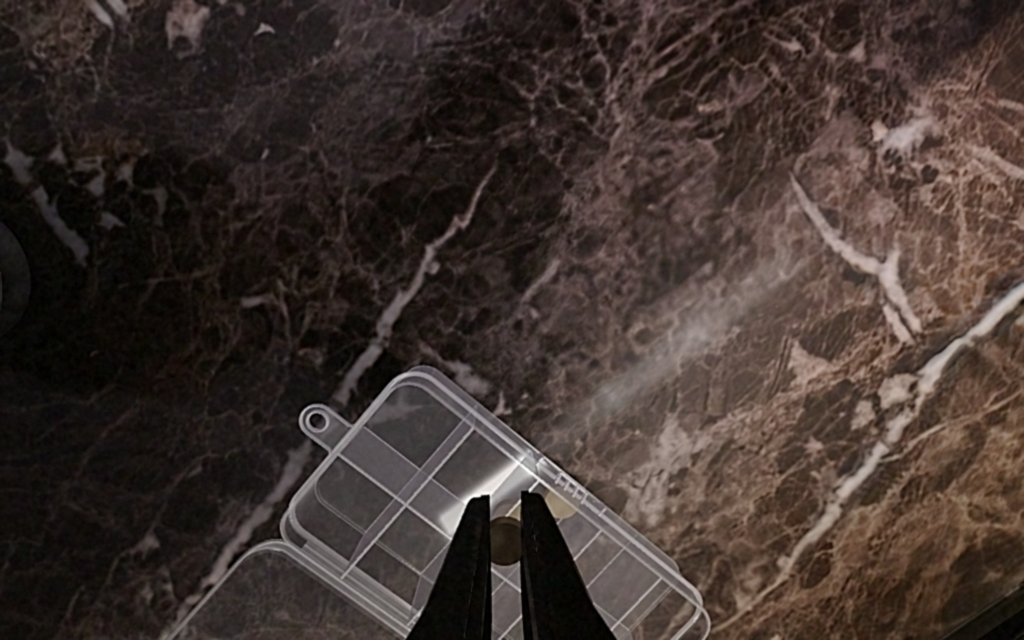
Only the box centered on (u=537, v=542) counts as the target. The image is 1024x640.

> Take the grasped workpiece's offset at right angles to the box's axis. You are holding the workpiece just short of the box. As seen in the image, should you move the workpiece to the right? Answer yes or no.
Yes
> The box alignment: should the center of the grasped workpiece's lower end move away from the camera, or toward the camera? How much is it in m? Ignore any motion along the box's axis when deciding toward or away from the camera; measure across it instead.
Away, 0.011 m
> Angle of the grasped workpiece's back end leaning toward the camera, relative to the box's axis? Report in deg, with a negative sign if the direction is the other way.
1
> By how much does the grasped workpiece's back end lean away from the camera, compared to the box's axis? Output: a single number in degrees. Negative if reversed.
-1
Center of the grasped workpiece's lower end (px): [504, 533]
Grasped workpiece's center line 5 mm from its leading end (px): [505, 546]
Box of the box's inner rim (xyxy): [473, 481, 600, 600]
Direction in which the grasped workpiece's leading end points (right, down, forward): [-0.03, -0.11, 0.99]
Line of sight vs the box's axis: 39°
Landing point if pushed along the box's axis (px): [504, 510]
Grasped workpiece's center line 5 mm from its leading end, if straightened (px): [505, 546]
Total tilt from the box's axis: 1°
